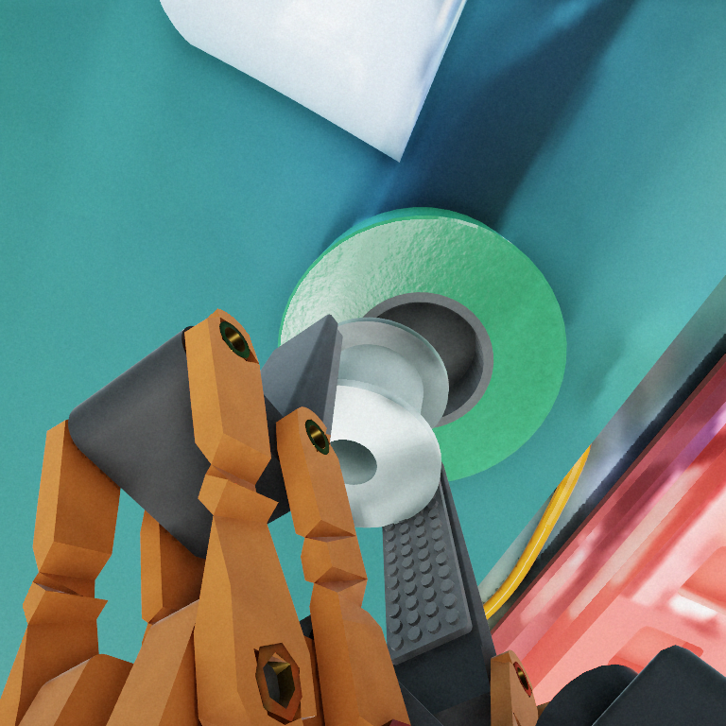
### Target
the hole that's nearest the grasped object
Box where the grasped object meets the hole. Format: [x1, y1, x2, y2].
[280, 200, 620, 540]
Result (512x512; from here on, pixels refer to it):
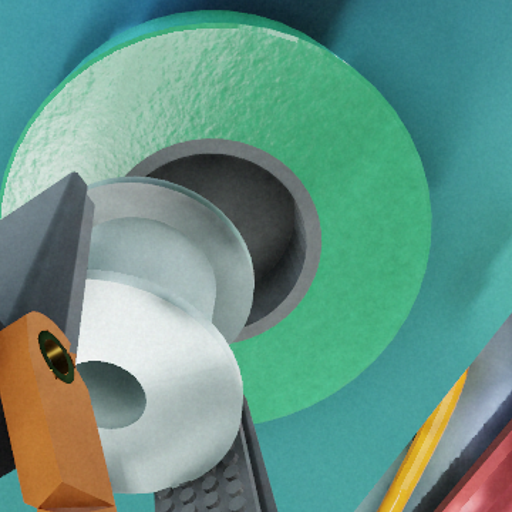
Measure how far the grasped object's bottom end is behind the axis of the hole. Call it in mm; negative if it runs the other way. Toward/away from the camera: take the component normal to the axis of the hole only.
-5.0
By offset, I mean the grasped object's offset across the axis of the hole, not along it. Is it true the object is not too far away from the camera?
Yes
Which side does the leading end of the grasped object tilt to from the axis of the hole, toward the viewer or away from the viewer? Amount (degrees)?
Toward, 9°
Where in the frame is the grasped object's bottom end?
(142, 277)
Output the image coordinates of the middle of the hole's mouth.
(208, 247)
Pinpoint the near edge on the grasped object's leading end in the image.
(140, 176)
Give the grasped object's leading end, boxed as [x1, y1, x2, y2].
[35, 176, 253, 364]
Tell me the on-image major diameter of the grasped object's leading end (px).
222 px
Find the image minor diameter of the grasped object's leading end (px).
183 px
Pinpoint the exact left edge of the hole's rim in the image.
(112, 243)
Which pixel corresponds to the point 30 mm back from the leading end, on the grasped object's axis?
(113, 361)
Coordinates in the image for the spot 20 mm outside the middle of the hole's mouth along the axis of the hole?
(210, 278)
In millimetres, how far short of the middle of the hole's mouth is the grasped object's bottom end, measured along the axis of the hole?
32.2 mm
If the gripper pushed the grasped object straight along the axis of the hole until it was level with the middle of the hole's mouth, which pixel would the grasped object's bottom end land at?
(149, 227)
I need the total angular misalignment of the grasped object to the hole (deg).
11°
